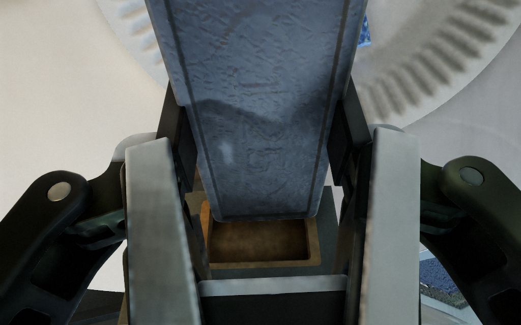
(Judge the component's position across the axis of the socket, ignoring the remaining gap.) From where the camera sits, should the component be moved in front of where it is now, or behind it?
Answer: in front

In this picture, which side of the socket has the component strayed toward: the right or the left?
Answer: It has strayed toward the right.

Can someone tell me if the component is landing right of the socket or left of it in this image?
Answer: It's landing right of it.
